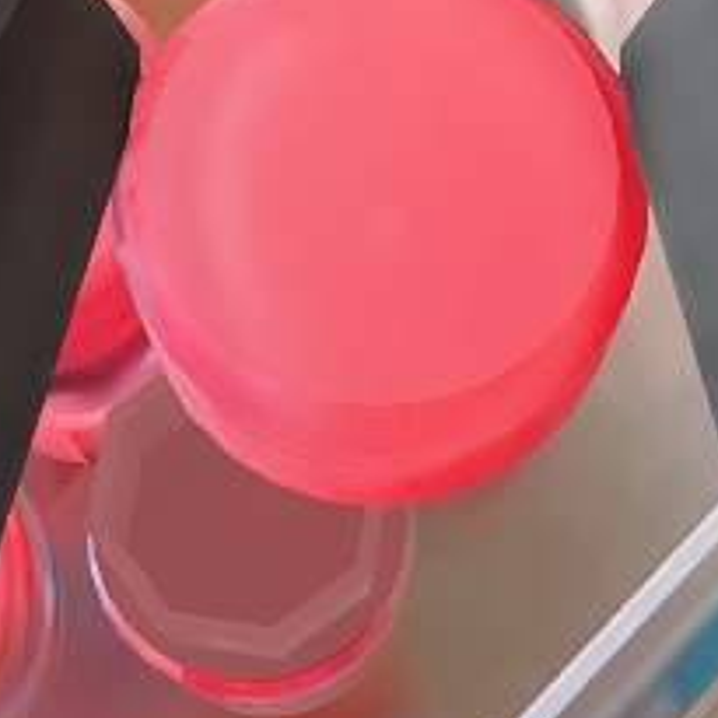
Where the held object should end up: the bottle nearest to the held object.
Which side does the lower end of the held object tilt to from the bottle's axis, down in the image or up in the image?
down
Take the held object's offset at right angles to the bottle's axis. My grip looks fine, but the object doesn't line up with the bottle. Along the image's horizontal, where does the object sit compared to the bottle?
To the right of it.
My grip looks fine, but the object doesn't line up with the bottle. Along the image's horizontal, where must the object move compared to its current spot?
To the left of it.
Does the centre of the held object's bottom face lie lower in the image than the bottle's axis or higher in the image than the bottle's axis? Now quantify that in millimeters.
higher, 9 mm
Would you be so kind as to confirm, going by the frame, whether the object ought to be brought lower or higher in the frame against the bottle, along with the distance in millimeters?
Lower, 9 mm
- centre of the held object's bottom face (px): [379, 272]
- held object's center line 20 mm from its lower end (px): [380, 168]
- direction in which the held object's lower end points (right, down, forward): [0.02, 0.24, 0.97]
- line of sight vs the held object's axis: 16°
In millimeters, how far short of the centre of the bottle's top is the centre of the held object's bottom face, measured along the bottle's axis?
Hard to tell from nearly end-on: about 24 to 41 mm. A side view would help.
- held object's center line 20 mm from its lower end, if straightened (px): [387, 184]
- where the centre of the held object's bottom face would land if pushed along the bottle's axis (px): [370, 374]
